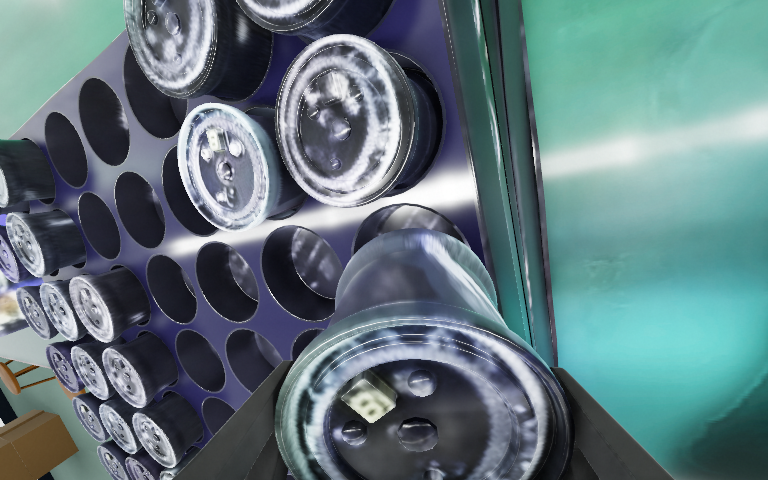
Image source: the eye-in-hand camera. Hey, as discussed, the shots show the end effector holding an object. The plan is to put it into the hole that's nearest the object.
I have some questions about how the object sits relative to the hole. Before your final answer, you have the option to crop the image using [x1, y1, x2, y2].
[190, 20, 650, 480]
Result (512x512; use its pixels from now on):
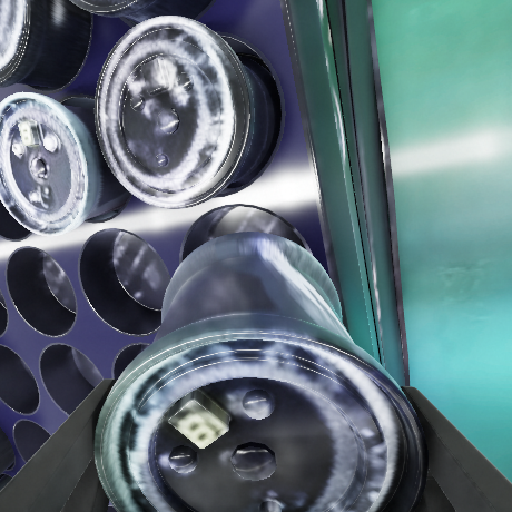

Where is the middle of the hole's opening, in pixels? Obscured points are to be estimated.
[242, 273]

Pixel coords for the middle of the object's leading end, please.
[249, 310]

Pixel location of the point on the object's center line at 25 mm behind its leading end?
[250, 345]

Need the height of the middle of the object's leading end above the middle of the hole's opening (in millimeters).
35.5

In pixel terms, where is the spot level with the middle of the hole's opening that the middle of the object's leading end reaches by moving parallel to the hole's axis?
[270, 279]

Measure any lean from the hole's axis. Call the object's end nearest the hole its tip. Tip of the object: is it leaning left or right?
Left.

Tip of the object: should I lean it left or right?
Right.

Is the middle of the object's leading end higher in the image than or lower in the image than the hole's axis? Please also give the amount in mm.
1.0 mm lower

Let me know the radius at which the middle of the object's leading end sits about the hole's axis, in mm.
15.5
